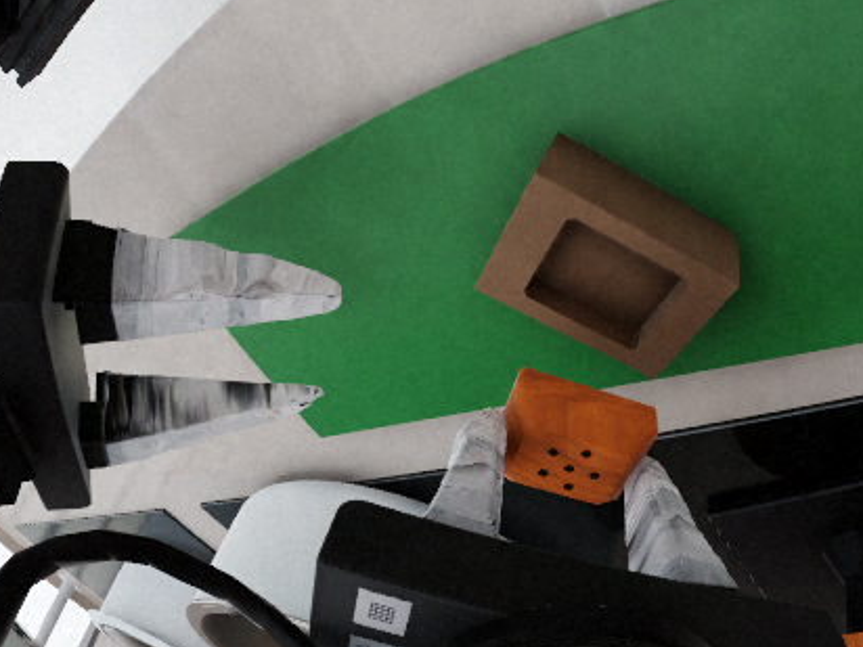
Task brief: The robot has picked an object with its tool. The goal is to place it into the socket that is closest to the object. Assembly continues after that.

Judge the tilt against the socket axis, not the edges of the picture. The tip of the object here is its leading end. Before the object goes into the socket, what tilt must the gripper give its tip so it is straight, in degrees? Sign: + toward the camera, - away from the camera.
+7.7°
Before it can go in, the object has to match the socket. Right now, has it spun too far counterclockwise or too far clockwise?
counterclockwise
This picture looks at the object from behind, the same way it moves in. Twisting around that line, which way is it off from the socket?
Counterclockwise.
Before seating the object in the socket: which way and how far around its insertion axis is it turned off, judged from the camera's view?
counterclockwise 7.3°
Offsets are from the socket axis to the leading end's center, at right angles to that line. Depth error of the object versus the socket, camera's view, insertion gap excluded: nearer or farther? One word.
farther
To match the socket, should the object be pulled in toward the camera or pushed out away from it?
Pulled in
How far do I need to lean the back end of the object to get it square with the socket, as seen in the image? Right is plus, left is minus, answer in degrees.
-6.8°
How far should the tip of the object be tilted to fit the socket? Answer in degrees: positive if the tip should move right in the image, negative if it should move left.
+6.8°
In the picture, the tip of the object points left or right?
left
